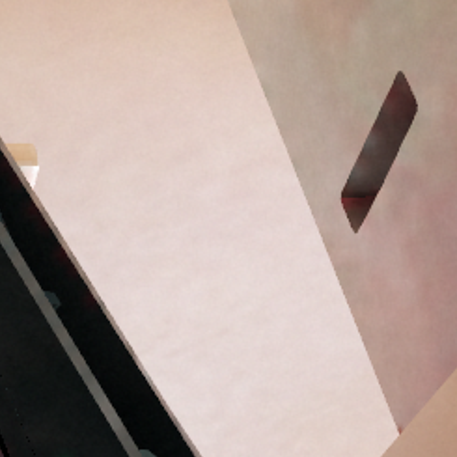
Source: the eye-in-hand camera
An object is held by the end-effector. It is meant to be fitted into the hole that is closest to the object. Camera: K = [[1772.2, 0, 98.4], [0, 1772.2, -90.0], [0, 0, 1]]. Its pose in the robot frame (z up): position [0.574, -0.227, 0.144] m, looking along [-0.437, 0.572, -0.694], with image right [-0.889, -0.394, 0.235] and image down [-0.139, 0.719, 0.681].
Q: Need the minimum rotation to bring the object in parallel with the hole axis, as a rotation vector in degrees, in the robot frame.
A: [1, -3, 0]
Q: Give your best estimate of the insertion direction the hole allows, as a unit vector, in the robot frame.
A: [-0.98, -0.20, 0.00]
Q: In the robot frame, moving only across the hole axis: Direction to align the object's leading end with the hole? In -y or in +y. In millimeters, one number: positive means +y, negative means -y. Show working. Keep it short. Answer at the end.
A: Move down in the image ≈ 0.5 mm, along [-0.13, 0.61, 0.79]
Move away from the camera ≈ 0.7 mm, along [-0.16, 0.77, -0.62]
y: 0.5 × 0.61 + 0.7 × 0.77 = 0.8 mm
Answer: 0.8
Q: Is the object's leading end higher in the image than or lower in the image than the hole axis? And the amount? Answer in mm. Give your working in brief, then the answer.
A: Leading end at (35, 167), hole at (377, 155)
Gap along the axis ≈ 27.5 mm
Pushed straight in, it lands at (381, 147)
Its miss has a component of 7.1 px up in the image
Scale that way ≈ 13.18 px/mm
Offset = 7.1 / 13.18 = 0.5 mm
Answer: Higher, 0.5 mm
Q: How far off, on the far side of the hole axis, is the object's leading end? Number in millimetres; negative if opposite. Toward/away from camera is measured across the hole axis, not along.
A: -0.7
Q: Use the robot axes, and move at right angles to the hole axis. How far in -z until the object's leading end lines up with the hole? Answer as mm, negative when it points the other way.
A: 0.0
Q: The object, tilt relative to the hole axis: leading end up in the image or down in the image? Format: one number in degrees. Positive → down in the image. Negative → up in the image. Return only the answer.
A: 3
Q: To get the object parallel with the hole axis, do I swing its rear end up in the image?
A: No
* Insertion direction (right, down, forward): [0.95, -0.01, 0.31]
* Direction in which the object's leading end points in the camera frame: [0.96, 0.04, 0.27]
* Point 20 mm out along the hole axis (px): (131, 169)
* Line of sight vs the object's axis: 76 degrees
